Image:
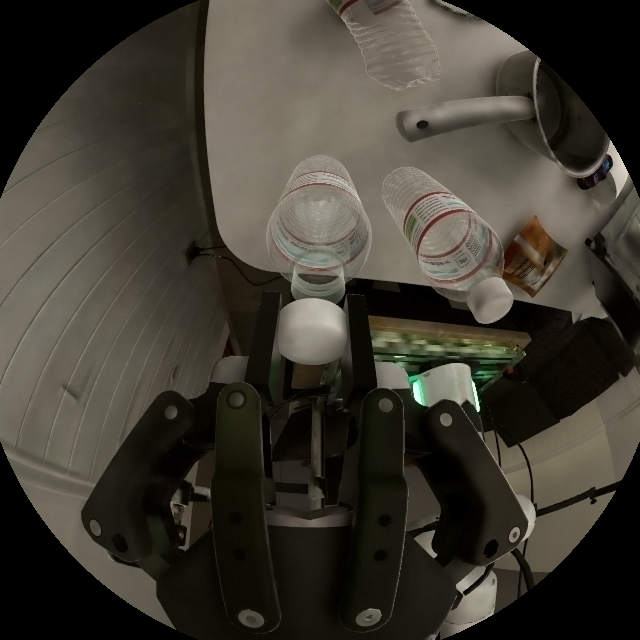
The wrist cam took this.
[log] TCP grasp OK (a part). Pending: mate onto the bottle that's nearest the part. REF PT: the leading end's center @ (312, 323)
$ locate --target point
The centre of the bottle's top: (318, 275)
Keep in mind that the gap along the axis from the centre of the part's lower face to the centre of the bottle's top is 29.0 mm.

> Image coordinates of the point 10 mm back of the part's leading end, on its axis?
(311, 344)
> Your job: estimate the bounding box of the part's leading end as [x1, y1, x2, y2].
[277, 298, 347, 344]
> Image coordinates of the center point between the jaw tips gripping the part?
(312, 311)
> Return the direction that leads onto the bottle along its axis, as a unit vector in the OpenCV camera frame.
[0.01, -0.75, 0.66]
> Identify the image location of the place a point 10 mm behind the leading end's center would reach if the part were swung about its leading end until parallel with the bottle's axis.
(311, 344)
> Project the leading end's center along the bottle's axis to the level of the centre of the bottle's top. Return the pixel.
(314, 277)
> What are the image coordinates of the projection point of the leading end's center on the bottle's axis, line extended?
(317, 320)
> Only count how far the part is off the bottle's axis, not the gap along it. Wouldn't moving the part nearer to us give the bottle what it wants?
Yes
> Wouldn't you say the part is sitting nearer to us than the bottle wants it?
No
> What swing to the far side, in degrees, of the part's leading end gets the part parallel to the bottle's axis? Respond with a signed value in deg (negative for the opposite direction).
0
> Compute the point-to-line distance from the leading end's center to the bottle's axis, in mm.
2.6 mm
